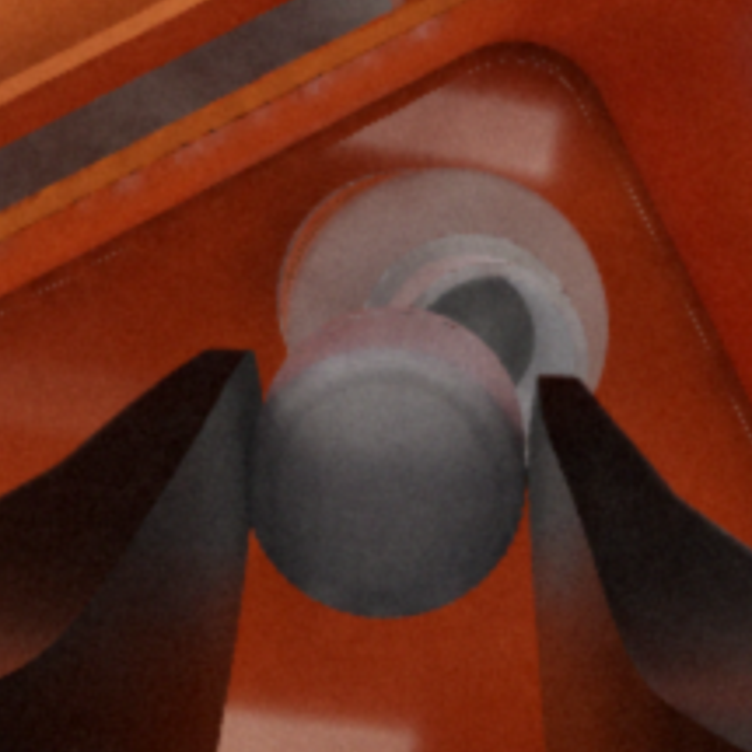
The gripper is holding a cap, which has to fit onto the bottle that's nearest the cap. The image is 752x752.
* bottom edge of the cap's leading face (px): (394,558)
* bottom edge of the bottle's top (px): (491,460)
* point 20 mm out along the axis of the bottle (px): (523,384)
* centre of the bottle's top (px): (492,361)
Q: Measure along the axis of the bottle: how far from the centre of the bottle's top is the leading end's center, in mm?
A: Can't tell exactly when looking along the axis: probably 3 to 21 mm. A look from the side would help.
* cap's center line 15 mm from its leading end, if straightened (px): (407,459)
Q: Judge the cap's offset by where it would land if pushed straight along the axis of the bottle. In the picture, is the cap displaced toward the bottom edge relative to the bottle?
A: Yes
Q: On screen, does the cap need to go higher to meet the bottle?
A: Yes
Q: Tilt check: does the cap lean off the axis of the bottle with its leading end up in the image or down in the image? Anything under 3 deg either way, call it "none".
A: up
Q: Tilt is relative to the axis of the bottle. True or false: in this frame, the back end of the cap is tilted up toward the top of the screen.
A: False
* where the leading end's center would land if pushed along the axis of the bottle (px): (384,419)
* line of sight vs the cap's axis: 14.9 deg
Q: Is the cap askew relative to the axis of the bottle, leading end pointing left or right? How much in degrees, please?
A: 7.9 deg right
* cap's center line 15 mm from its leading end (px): (386,473)
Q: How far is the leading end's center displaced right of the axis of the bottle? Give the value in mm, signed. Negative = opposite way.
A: -13
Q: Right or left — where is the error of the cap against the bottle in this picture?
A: Left
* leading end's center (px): (393,434)
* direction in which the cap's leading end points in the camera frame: [-0.01, -0.19, 0.98]
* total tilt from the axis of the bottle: 9.5 deg
